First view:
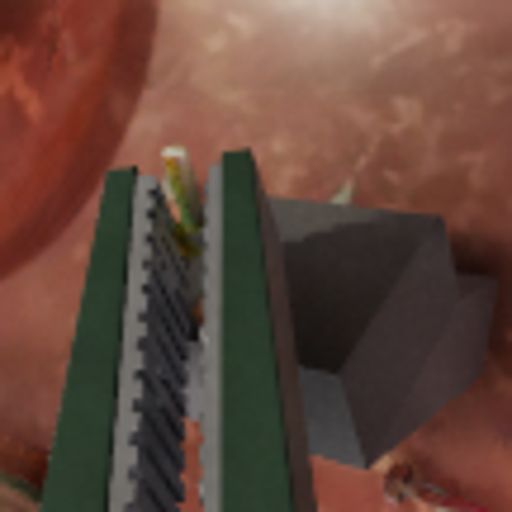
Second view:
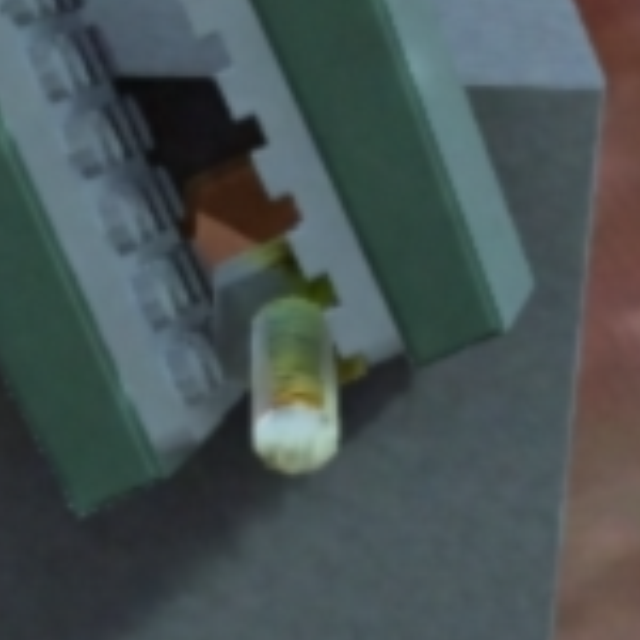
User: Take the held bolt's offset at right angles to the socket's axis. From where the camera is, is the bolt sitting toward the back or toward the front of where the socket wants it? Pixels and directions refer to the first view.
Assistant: front

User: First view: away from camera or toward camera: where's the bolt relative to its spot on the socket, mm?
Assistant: toward camera, 2 mm

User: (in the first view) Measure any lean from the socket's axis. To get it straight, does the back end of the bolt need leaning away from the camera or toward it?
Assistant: Away from the camera

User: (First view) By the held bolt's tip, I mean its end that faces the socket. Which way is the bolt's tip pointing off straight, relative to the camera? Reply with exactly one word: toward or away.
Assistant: away

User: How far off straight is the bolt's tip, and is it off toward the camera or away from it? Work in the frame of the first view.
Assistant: 2°, away from the camera
